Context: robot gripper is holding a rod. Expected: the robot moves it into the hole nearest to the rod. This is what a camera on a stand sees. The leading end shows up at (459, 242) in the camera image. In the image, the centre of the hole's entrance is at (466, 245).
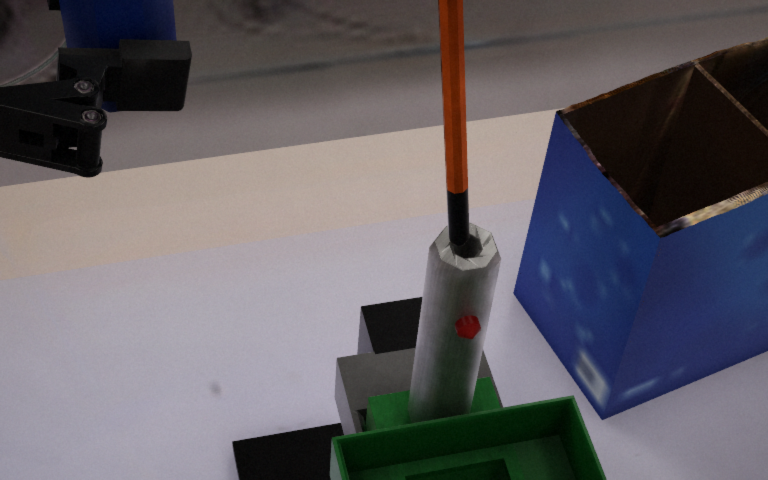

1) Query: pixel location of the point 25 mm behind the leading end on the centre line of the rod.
(457, 191)
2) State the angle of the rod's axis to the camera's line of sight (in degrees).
43
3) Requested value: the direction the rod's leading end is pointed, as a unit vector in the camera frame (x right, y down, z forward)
[0.07, 0.69, 0.72]
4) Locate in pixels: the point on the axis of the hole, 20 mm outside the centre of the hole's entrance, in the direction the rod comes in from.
(472, 208)
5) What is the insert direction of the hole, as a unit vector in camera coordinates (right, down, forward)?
[-0.06, 0.64, 0.76]
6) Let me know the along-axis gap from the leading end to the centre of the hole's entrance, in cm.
0.2
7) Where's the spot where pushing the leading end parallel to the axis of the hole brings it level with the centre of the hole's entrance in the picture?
(458, 246)
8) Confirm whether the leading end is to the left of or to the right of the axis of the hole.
left
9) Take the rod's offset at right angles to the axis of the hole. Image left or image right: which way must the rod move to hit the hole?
Image right
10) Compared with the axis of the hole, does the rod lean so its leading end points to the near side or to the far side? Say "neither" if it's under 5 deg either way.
neither
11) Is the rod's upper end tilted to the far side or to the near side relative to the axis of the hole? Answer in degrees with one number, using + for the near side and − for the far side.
-2
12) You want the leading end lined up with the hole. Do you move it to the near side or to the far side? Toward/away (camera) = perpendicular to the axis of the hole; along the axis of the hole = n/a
far side
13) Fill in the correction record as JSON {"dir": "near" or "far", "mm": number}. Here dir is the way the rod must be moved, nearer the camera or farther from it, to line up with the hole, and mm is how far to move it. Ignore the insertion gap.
{"dir": "far", "mm": 1}
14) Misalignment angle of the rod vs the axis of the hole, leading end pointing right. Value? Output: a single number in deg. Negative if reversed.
8
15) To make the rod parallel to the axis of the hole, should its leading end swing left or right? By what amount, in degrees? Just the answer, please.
8 deg left
